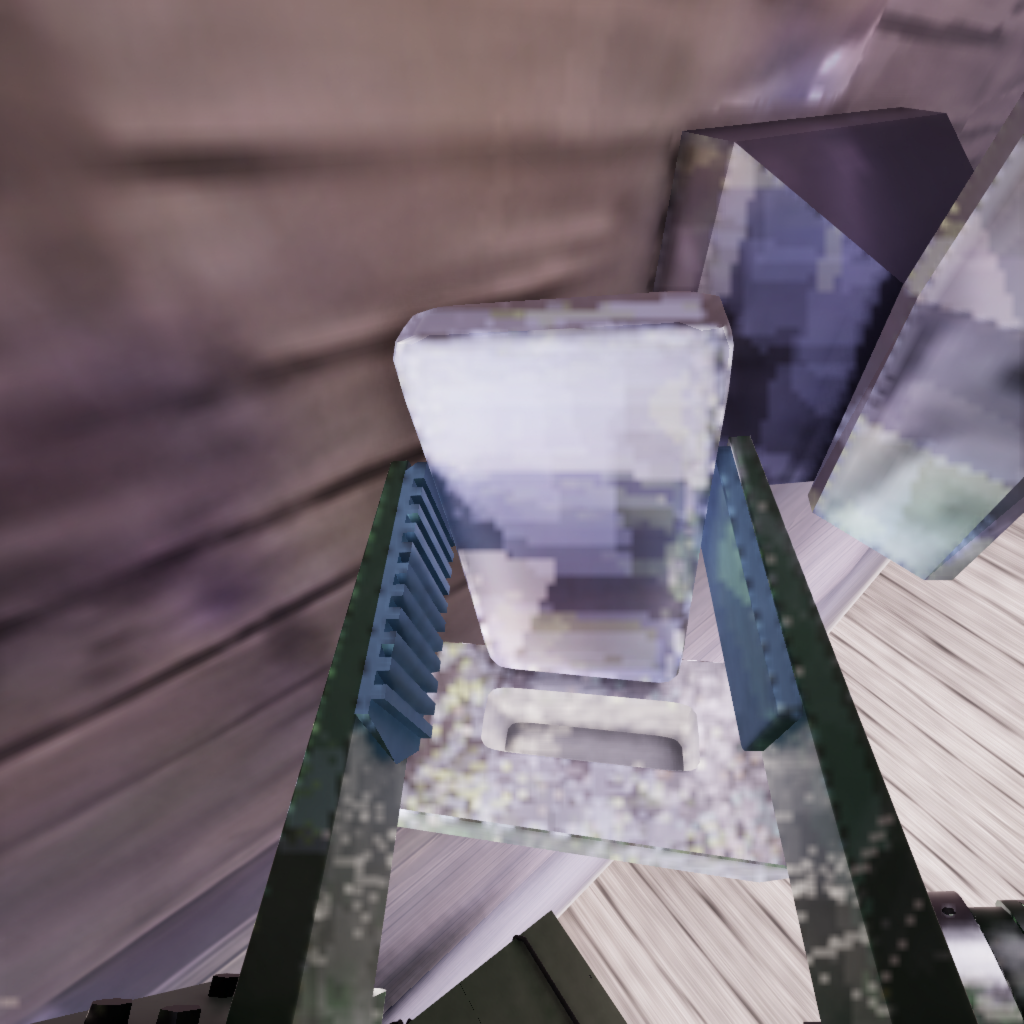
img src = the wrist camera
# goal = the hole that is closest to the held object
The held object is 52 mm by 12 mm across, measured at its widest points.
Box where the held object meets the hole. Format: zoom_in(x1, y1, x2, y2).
zoom_in(240, 240, 860, 860)
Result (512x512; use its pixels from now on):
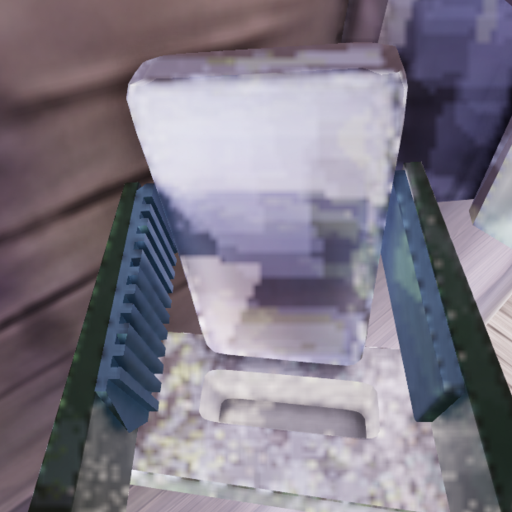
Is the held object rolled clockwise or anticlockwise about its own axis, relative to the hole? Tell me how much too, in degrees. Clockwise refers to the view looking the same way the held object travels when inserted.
1.1 deg clockwise
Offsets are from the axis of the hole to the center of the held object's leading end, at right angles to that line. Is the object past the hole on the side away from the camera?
Yes
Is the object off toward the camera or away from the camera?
away from the camera
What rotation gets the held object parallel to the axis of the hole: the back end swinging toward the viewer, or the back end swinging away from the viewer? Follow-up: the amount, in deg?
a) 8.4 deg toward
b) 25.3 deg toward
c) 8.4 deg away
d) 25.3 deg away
a
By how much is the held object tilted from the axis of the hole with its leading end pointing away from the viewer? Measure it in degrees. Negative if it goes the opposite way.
-8.4
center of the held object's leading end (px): [282, 345]
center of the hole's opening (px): [286, 401]
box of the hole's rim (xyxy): [196, 367, 381, 441]
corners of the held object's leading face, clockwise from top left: [216, 324], [356, 335], [357, 368], [210, 354]
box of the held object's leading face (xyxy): [210, 324, 357, 368]
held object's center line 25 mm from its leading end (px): [279, 302]
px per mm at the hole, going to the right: 3.1
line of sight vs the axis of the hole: 14.5 deg
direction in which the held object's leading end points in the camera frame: [0.14, 0.71, 0.69]
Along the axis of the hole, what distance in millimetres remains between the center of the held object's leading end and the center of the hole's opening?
Unclear when looking along the axis: roughly 2 to 18 mm. A side view would settle it.
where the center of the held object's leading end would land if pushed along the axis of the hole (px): [283, 349]
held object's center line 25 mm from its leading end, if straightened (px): [278, 313]
